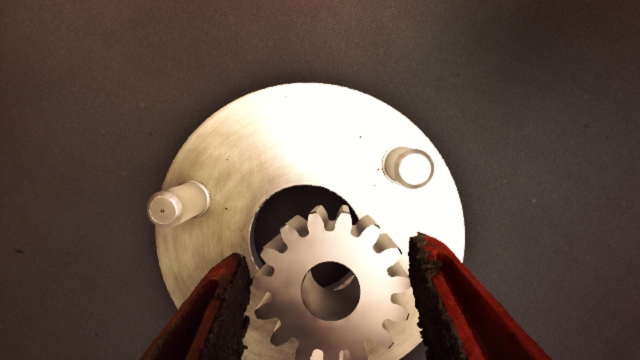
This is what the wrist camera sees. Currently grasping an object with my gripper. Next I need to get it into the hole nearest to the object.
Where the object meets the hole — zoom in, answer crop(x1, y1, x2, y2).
crop(220, 60, 520, 360)
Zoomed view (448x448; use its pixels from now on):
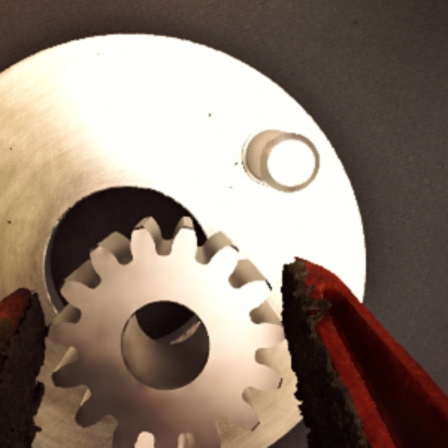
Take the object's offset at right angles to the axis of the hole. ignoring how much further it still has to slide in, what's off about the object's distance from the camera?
it's too close
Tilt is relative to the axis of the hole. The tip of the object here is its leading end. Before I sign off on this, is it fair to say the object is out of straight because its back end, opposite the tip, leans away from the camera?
No
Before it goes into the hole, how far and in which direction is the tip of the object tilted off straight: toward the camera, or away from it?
7° away from the camera
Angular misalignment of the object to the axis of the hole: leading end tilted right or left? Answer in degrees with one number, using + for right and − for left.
1
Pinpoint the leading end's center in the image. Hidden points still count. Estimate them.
(168, 309)
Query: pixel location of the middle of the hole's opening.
(128, 271)
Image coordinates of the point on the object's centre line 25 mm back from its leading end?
(164, 344)
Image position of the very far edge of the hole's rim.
(111, 351)
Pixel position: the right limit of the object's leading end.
(262, 331)
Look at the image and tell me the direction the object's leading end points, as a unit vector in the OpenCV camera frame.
[0.06, 0.00, 1.00]
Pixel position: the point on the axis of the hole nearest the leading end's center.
(111, 318)
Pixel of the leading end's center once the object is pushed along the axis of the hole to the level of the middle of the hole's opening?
(171, 264)
